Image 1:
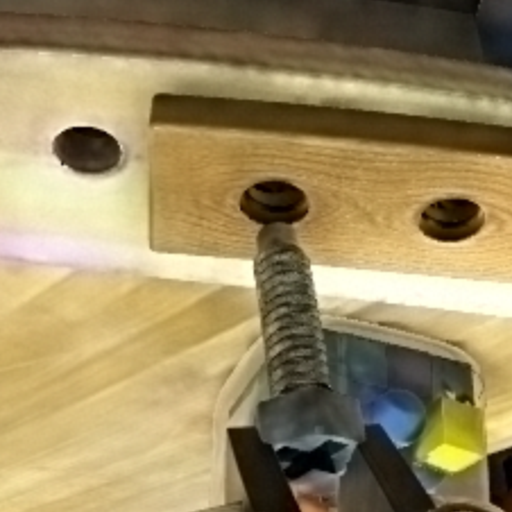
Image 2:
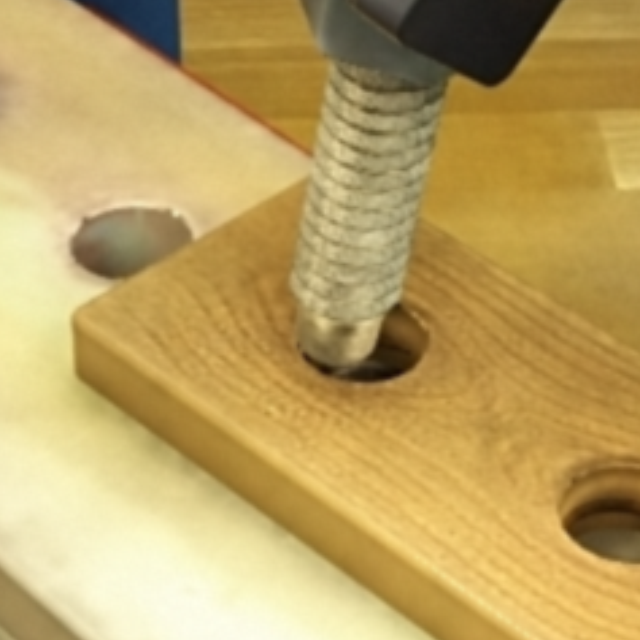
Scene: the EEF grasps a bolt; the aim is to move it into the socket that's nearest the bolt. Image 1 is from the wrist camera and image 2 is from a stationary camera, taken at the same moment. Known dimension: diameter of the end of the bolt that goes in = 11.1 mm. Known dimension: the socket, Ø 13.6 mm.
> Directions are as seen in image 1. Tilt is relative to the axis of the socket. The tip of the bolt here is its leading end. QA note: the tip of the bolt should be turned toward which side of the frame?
Right
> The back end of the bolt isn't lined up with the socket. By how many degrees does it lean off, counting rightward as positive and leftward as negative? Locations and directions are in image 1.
+8°
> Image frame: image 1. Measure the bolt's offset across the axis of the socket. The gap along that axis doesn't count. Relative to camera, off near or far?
Far
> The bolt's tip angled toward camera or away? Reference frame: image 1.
away
